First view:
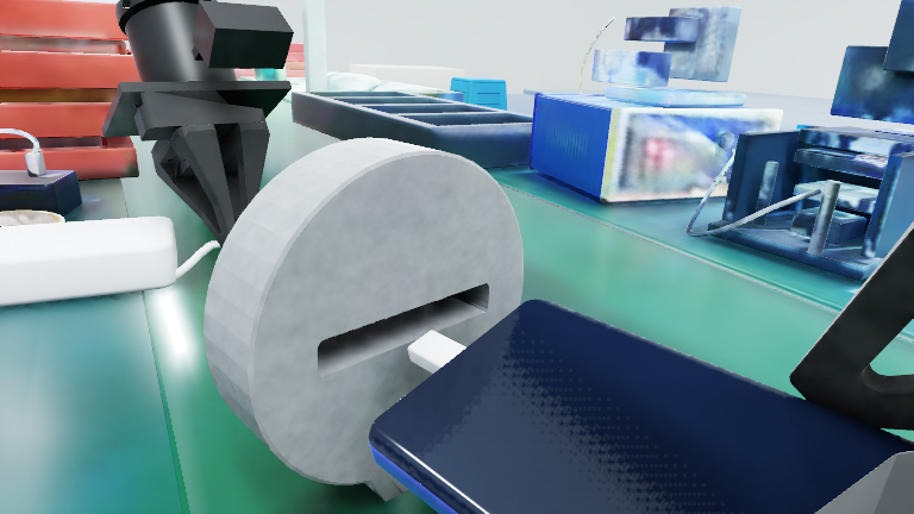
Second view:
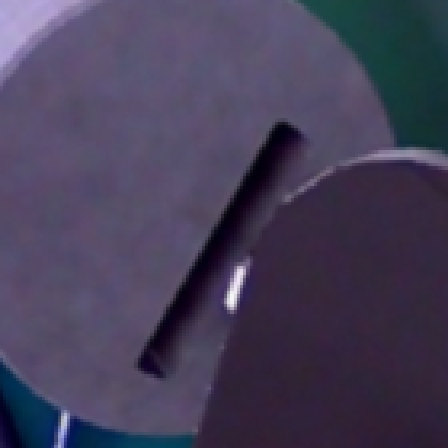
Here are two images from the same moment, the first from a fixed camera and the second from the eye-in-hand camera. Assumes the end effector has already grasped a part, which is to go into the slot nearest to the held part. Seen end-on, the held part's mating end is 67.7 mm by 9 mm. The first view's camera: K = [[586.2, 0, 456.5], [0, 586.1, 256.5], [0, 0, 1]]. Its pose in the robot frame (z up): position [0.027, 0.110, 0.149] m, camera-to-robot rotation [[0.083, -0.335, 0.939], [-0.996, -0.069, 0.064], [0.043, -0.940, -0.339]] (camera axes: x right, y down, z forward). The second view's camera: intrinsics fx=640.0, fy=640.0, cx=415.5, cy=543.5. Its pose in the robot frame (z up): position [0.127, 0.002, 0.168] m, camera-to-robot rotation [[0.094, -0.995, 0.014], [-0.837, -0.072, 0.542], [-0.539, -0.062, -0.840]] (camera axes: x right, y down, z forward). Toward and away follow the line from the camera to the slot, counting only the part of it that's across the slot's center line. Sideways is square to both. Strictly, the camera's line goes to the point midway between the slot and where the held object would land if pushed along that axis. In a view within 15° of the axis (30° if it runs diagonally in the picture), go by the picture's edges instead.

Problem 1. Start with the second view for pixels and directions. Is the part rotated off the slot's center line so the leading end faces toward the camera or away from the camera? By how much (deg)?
away, 0.6°

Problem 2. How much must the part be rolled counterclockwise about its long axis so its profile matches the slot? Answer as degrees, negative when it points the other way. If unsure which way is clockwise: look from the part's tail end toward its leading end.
-15.2

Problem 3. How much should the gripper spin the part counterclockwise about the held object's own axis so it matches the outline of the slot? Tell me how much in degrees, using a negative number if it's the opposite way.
-15.2

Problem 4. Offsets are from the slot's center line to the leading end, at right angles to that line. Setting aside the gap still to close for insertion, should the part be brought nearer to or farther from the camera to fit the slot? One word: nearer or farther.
nearer

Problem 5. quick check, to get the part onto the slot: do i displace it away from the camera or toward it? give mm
toward the camera, 4.9 mm
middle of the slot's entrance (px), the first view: [414, 324]
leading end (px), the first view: [420, 344]
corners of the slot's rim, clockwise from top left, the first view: [316, 342], [489, 281], [487, 311], [318, 378]
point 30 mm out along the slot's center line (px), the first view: [482, 361]
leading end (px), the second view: [240, 285]
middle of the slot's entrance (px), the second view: [219, 262]
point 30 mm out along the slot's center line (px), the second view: [277, 331]
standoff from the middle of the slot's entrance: 4.8 mm
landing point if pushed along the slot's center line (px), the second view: [231, 275]
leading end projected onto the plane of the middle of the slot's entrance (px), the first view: [410, 339]
